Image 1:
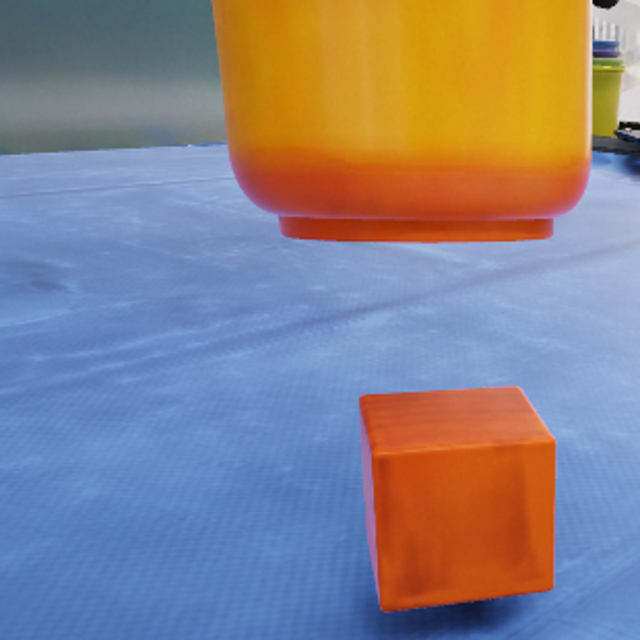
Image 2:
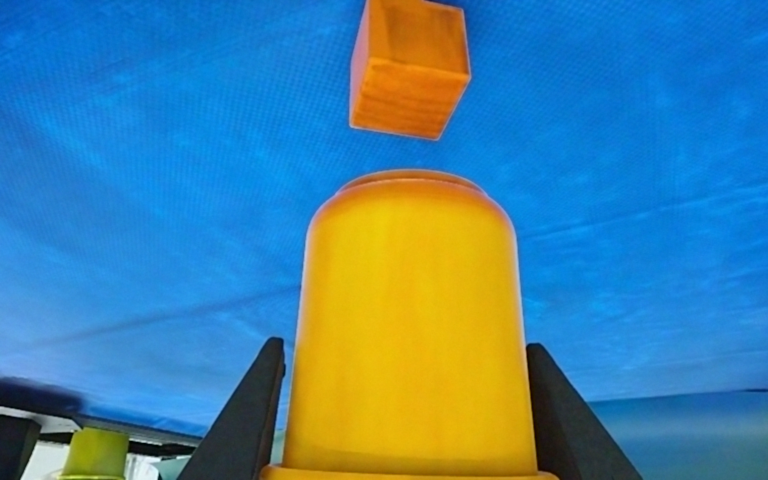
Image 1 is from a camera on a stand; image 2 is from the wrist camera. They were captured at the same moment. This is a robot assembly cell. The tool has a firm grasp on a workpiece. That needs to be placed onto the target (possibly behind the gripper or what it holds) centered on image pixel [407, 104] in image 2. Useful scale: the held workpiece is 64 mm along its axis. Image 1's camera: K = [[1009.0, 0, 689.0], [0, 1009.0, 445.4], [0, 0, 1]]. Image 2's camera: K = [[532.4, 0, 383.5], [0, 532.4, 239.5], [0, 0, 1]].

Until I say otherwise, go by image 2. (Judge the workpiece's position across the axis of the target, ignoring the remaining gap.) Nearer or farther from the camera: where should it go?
nearer
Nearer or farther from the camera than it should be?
farther
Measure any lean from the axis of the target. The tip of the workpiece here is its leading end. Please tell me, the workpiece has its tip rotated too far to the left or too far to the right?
Too far to the right.
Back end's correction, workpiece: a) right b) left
a
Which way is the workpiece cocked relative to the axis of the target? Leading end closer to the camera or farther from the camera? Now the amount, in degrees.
closer, 7 deg
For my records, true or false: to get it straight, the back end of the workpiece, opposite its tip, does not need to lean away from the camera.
True
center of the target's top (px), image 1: (453, 414)
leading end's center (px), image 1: (421, 236)
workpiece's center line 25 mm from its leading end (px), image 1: (412, 53)
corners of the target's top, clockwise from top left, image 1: (356, 393), (521, 383), (559, 437), (370, 452)
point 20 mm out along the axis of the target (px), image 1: (449, 280)
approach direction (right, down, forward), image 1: [-0.06, 0.93, 0.36]
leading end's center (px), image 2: (410, 205)
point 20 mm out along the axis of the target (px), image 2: (409, 168)
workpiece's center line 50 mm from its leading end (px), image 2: (408, 419)
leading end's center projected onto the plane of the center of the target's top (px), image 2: (407, 127)
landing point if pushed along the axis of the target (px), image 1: (427, 397)
